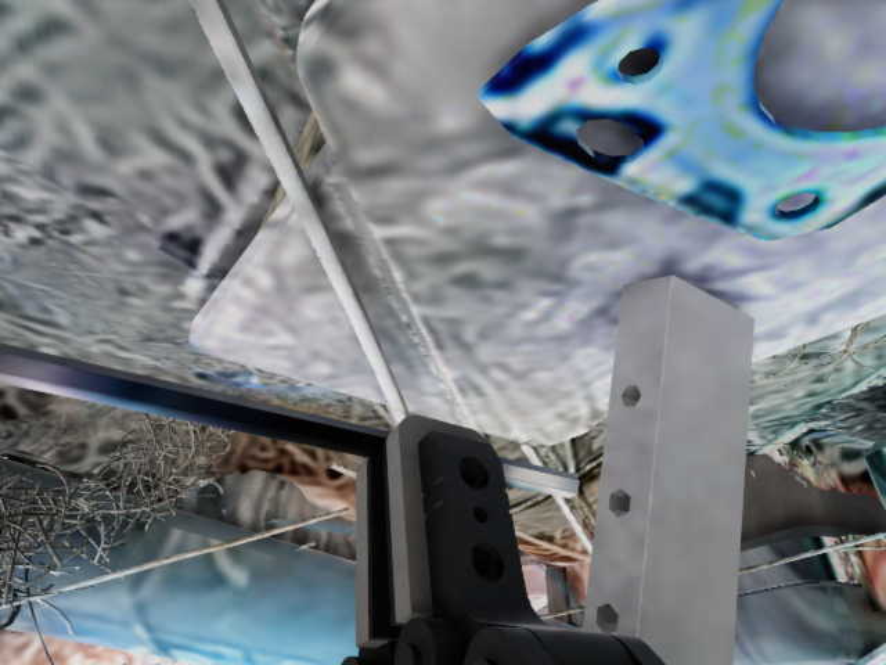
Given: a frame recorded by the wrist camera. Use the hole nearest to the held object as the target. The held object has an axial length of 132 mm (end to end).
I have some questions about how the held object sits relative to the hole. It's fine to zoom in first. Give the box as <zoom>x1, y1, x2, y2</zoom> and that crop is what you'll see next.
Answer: <zoom>520, 410, 690, 580</zoom>
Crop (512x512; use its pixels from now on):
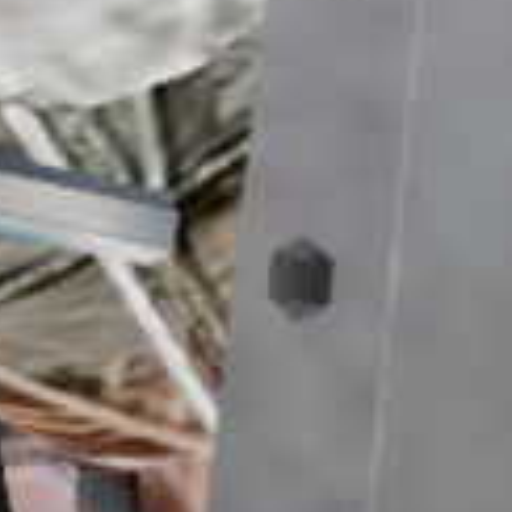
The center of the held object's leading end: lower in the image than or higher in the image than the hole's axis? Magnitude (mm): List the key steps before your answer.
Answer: Leading end at [154, 227], hole at [300, 279]
Gap along the axis ≈ 18.0 mm
Pushed straight in, it lands at [301, 257]
Its miss has a component of 21.5 px toward the top of the picture
Scale that way ≈ 11.97 px/mm
Offset = 21.5 / 11.97 = 1.8 mm
Answer: higher, 1.8 mm
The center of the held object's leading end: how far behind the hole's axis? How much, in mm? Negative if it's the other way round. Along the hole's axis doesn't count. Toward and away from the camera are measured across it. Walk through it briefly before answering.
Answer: Leading end at [154, 227], hole at [300, 279]
Gap along the axis ≈ 18.0 mm
Pushed straight in, it lands at [301, 257]
Its miss has a component of 1.7 px away from the viewer
Scale that way ≈ 9.61 px/mm
Offset = 1.7 / 9.61 = 0.2 mm
Answer: 0.2
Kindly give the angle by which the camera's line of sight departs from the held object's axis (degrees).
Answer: 48°
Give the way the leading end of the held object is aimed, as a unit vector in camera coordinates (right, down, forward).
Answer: [0.85, 0.28, 0.45]
